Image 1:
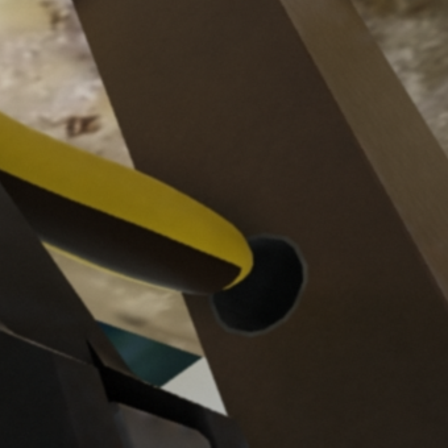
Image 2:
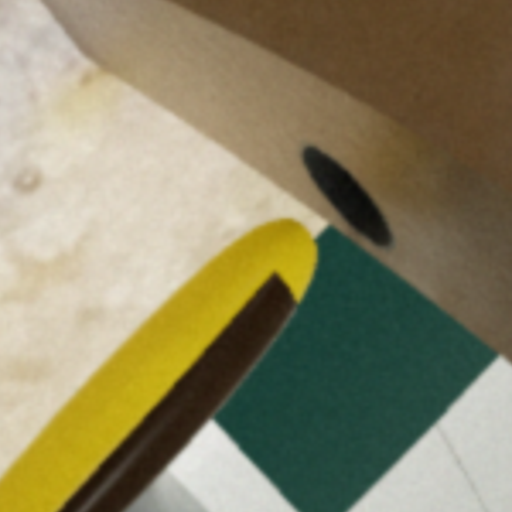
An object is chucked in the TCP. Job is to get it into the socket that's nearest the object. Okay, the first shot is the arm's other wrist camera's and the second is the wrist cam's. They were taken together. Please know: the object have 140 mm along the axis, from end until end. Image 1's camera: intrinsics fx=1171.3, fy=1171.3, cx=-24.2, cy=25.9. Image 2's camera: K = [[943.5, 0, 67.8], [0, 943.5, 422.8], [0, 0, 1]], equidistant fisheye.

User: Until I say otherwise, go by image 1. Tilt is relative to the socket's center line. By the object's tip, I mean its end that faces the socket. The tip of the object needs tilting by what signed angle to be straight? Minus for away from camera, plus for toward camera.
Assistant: +8°

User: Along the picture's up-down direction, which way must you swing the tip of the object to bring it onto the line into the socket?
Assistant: Downward
